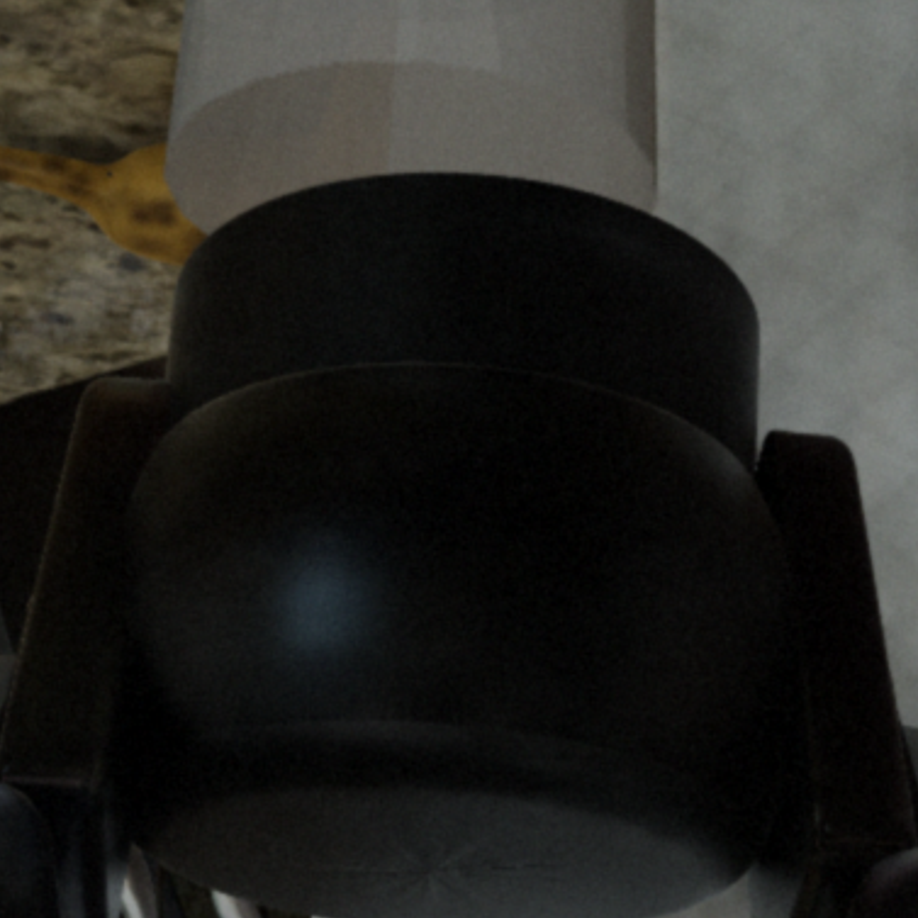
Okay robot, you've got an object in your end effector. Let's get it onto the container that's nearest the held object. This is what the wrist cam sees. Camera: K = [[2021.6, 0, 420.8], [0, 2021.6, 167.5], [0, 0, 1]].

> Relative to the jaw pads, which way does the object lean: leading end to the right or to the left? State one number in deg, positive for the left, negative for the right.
0
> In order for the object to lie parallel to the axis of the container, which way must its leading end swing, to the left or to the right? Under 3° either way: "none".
none
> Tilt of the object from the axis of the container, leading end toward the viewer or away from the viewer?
Away
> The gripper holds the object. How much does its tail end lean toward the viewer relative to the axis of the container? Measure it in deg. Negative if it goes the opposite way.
4
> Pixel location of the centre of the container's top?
(409, 191)
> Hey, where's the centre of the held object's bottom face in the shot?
(464, 328)
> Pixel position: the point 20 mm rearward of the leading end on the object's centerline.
(449, 558)
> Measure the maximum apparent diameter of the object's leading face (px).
585
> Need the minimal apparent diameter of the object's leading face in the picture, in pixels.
283
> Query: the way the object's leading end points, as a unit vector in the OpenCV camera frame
[0.07, -0.84, 0.55]
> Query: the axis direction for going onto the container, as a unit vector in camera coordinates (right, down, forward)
[0.05, -0.87, 0.48]
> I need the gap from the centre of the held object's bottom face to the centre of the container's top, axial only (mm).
13
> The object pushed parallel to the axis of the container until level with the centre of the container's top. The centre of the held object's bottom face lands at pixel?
(470, 194)
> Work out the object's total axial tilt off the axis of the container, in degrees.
4
